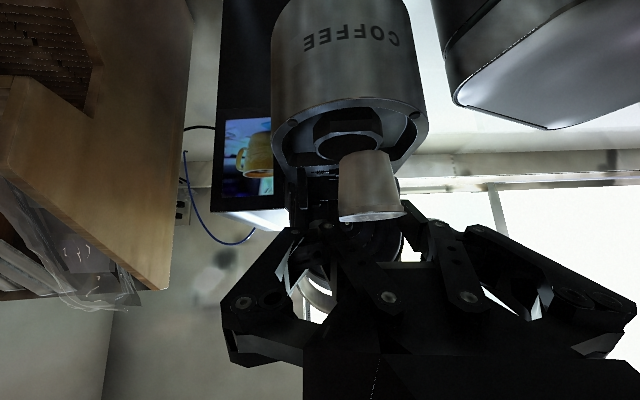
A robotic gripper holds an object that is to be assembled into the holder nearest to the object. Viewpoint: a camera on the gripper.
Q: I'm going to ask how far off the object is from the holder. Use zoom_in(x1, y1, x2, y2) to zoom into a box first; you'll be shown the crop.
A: zoom_in(300, 120, 440, 260)
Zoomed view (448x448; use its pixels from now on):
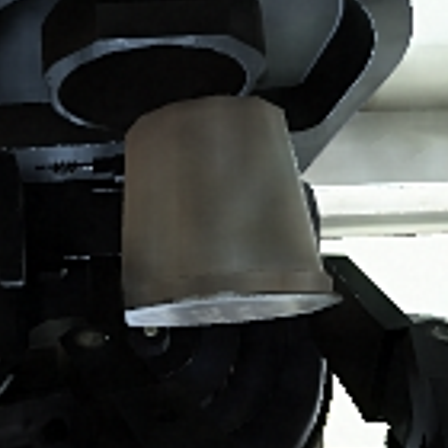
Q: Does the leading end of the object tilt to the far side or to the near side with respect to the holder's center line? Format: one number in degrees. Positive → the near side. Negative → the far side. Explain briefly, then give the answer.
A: If it were straight, the object would be seen about 67° from end-on
It's seen about 69° from end-on
Its back end leans 69 - 67 = 2° to the far side, so its leading end points to the near side
Final answer: 2
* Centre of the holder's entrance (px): (150, 90)
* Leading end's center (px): (203, 126)
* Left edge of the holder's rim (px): (60, 102)
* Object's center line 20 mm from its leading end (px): (212, 208)
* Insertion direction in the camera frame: [-0.06, -0.97, 0.23]
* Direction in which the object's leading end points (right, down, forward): [-0.06, -0.98, 0.20]
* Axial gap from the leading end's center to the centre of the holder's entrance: 12.7 mm
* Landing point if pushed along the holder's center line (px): (198, 77)
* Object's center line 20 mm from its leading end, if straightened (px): (212, 207)
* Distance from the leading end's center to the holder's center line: 12.2 mm
